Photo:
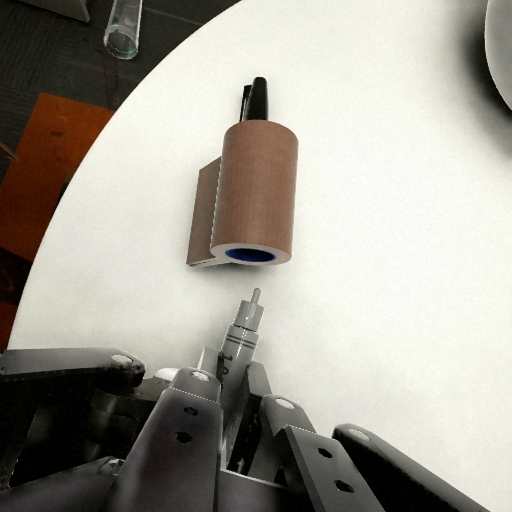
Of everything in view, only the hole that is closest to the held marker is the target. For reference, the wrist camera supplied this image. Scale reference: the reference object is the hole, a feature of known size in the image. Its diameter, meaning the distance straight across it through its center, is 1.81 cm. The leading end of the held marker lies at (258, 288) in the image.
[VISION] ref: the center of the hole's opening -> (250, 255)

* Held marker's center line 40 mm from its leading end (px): (223, 393)
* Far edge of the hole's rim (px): (250, 261)
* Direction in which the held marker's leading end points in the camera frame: [0.31, -0.92, 0.25]
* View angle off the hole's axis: 75°
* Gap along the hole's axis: 12 mm
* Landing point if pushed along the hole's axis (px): (260, 258)
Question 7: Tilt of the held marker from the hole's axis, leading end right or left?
Right
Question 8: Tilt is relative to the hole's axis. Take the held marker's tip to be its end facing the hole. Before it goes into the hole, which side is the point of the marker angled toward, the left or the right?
It's angled toward the right.
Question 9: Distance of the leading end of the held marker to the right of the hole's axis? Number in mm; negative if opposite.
4
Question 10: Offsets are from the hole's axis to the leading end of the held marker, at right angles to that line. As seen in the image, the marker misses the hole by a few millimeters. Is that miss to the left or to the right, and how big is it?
To the right, 4 mm
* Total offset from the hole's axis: 5 mm
